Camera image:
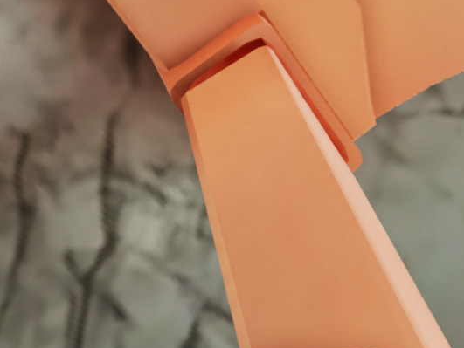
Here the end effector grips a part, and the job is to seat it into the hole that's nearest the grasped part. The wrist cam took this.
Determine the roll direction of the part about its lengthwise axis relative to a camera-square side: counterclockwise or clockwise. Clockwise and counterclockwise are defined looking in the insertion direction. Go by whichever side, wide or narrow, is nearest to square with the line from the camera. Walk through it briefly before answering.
Across its leading end, its midline runs from (226, 170) to (315, 115)
Square to the camera, that would run from (222, 163) to (318, 123)
So it's rolled about 10° counterclockwise
Final answer: Counterclockwise

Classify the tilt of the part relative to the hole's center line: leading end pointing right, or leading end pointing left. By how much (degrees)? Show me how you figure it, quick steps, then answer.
Leading end at (270, 143)
50 mm back along its center line: (335, 298)
If it were straight, that would be at (374, 295)
The difference has a component of 38.3 px left
At about 6.69 px/mm, that's 38.3 / 6.69 = 5.7 mm
Its rear end leans asin(5.7 / 50) = 7° that way, so its leading end points right
Final answer: 7 deg right

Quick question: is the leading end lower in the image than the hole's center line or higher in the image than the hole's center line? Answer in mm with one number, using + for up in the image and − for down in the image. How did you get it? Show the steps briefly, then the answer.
Leading end at (270, 143), hole at (270, 127)
Gap along the axis ≈ 9.0 mm
Pushed straight in, it lands at (257, 123)
Its miss has a component of 5.2 px up in the image
Scale that way ≈ 4.6 px/mm
Offset = 5.2 / 4.6 = 1.1 mm
Final answer: 1.1

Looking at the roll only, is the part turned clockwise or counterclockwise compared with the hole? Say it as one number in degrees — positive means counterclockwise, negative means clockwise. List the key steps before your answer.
Across its leading end, its midline runs from (226, 170) to (315, 115)
Matched to the hole, that would run from (228, 172) to (313, 114)
So it's rolled about 2° clockwise
Final answer: -2
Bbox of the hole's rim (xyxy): [177, 29, 356, 219]
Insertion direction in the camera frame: [-0.23, -0.27, 0.93]
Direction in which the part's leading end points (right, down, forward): [-0.12, -0.27, 0.96]
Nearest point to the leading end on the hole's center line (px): (283, 147)
